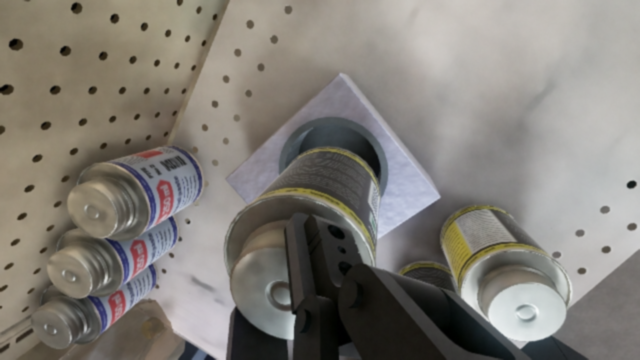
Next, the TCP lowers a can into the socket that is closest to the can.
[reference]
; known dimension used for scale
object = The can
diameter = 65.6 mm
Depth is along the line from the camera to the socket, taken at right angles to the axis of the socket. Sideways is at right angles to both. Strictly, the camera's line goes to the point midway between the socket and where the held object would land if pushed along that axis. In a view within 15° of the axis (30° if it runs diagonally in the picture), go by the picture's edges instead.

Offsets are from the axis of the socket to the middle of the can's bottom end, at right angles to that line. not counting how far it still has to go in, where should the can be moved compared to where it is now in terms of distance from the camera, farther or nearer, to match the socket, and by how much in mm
nearer, 4.5 mm

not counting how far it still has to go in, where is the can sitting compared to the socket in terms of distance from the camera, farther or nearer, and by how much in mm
farther, 4.5 mm

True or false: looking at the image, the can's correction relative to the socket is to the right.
False

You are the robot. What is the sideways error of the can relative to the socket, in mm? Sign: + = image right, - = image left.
+6.2 mm

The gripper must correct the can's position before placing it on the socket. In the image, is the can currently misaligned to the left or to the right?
To the right

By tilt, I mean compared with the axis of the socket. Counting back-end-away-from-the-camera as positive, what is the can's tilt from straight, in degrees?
3 degrees
